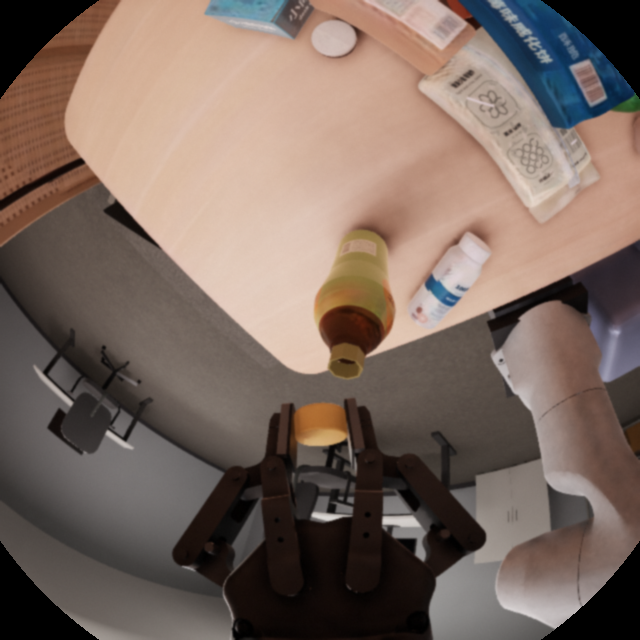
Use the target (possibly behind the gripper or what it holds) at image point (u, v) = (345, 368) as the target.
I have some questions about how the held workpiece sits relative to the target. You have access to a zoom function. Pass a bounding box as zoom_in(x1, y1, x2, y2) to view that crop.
zoom_in(240, 320, 410, 490)
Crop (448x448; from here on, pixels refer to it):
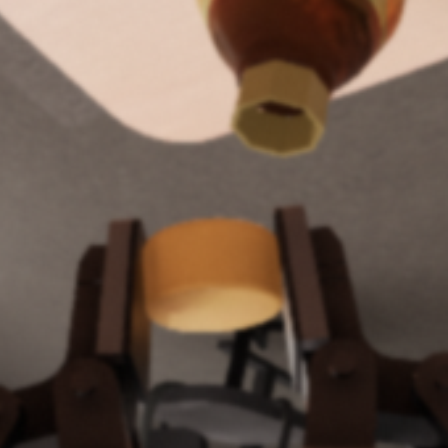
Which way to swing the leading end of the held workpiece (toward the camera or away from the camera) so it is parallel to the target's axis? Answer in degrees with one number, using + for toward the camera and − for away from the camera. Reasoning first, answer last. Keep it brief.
Leading end at (210, 246)
10 mm back along its center line: (213, 286)
If it were straight, that would be at (201, 285)
The difference has a component of 0.4 px away from the camera
At about 1.78 px/mm, that's 0.4 / 1.78 = 0.2 mm
Its tail end leans asin(0.2 / 10) = 1° that way, so its leading end points toward the camera
Final answer: -1
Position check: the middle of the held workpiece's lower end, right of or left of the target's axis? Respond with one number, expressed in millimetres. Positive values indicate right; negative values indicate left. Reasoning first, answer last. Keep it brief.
Leading end at (210, 246), target at (276, 128)
Gap along the axis ≈ 40.1 mm
Pushed straight on, it lands at (241, 113)
Its miss has a component of 38.1 px left
Scale that way ≈ 3.79 px/mm
Offset = 38.1 / 3.79 = 10.1 mm
Final answer: -10.1
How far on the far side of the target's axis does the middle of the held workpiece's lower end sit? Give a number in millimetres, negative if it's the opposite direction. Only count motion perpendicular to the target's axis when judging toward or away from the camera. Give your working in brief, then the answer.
Leading end at (210, 246), target at (276, 128)
Gap along the axis ≈ 40.1 mm
Pushed straight on, it lands at (241, 113)
Its miss has a component of 8.0 px toward the camera
Scale that way ≈ 2.31 px/mm
Offset = 8.0 / 2.31 = 3.5 mm
Final answer: -3.5
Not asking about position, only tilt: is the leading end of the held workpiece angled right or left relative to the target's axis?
Left
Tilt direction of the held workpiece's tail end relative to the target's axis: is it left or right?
Right
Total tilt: 15°
